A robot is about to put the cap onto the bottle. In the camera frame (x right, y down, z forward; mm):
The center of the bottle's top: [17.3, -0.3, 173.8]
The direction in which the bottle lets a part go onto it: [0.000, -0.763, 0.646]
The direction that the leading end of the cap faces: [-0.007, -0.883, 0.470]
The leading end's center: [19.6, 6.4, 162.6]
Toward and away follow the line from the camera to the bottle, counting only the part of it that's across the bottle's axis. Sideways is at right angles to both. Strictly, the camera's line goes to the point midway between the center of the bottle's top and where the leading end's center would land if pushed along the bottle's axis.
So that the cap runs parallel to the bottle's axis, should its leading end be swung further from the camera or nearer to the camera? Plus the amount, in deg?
Further, 12°
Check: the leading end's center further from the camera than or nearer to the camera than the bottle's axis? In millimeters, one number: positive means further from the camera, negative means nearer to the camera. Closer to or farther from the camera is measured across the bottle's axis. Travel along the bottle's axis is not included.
-3.8
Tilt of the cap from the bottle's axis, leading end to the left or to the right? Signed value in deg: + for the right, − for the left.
+1
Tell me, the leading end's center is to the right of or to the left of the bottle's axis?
Right
